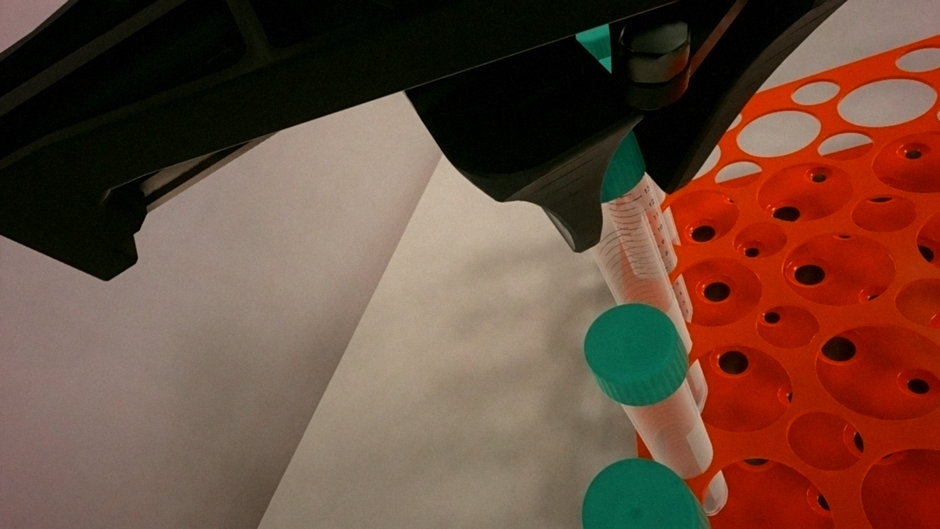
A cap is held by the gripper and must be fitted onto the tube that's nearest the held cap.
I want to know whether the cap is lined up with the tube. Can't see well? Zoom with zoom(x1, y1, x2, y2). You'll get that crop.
zoom(540, 130, 690, 280)
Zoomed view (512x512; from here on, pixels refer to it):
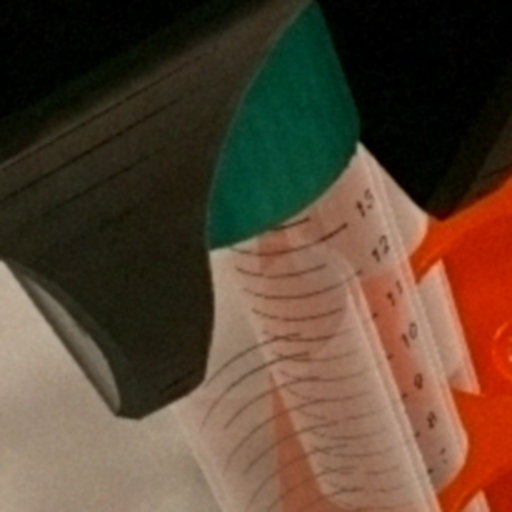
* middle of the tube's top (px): (248, 315)
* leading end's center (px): (215, 164)
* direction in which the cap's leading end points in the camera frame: [0.42, 0.69, 0.59]
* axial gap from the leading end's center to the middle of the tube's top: 1.16 cm
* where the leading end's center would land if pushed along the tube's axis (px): (258, 270)
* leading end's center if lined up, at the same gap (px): (203, 209)
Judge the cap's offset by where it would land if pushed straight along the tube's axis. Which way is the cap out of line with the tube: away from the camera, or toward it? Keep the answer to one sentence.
It is out of line away from the camera.
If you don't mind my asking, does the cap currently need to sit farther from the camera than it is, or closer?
closer
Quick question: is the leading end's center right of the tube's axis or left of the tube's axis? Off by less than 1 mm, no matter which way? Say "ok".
right
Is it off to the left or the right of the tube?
right
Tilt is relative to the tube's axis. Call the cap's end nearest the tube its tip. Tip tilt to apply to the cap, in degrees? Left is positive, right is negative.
-2°
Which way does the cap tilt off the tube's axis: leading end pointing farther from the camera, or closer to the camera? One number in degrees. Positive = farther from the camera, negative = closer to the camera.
-5
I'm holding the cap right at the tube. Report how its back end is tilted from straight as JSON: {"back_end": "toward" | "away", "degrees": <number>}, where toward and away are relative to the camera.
{"back_end": "away", "degrees": 5}
